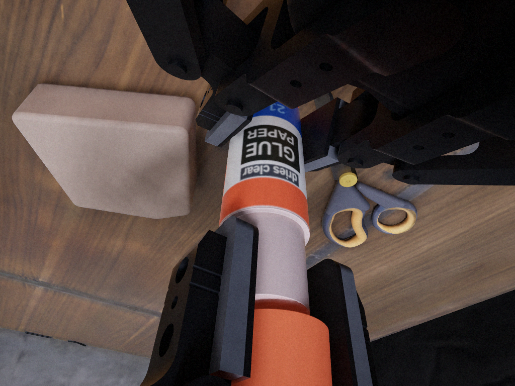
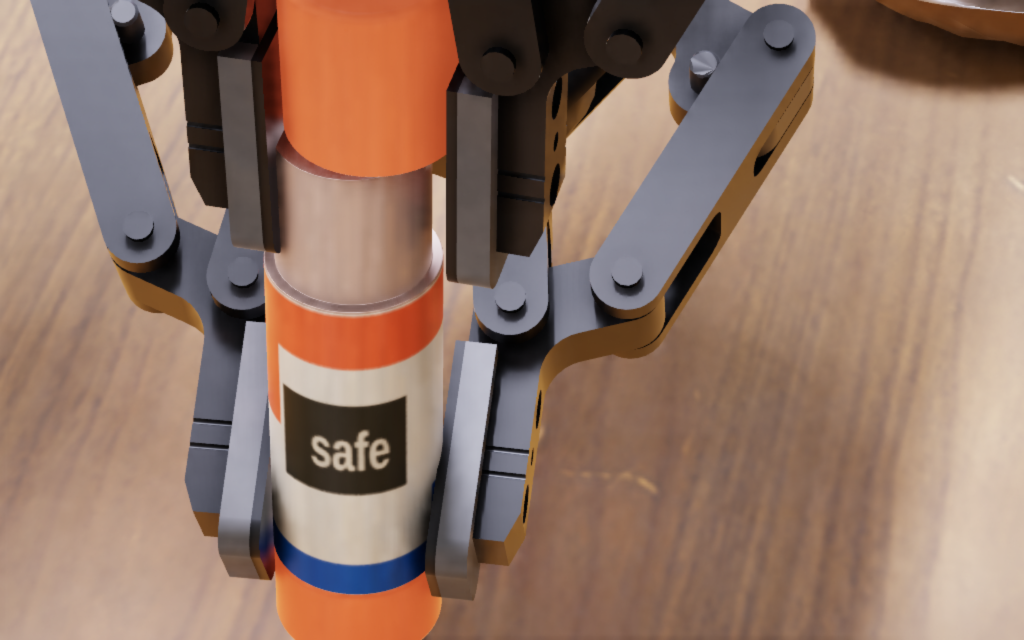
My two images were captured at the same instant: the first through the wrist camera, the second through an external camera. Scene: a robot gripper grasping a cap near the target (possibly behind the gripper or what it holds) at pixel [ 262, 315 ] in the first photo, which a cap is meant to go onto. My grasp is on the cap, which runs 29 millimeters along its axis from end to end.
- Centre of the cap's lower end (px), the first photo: (273, 330)
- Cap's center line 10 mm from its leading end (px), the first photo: (272, 374)
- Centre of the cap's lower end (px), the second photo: (375, 118)
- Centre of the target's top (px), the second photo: (351, 129)
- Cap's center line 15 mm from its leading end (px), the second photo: (371, 37)
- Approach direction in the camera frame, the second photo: [-0.01, 0.76, 0.65]
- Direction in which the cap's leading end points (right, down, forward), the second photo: [0.01, 0.75, 0.67]
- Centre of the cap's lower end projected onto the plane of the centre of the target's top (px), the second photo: (375, 133)
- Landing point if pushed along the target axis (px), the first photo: (273, 319)
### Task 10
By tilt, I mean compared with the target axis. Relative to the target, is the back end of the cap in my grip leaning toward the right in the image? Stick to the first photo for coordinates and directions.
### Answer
No
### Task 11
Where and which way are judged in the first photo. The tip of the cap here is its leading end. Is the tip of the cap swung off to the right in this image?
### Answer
Yes.
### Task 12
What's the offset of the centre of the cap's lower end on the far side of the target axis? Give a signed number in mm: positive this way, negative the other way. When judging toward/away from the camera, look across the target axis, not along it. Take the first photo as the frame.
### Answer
2.2
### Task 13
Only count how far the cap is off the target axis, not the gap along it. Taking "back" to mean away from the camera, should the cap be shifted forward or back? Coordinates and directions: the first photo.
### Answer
forward
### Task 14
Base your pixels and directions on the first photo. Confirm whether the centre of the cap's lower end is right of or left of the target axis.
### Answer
Right
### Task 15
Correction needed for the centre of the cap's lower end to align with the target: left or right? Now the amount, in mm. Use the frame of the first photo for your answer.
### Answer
3.0 mm left
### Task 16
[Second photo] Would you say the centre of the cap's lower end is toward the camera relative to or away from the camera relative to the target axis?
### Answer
Toward
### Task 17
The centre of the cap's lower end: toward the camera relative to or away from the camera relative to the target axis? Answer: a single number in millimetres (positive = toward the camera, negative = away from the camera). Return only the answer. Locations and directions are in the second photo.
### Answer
1.1
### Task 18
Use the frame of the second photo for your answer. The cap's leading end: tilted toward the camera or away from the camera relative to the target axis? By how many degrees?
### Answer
1° away
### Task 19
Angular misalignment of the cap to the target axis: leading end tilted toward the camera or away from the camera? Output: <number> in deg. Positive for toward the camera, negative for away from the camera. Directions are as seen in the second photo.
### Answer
-1
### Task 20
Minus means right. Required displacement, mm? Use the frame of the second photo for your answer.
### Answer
3.6 mm
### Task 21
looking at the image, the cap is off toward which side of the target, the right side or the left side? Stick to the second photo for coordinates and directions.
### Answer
the right side
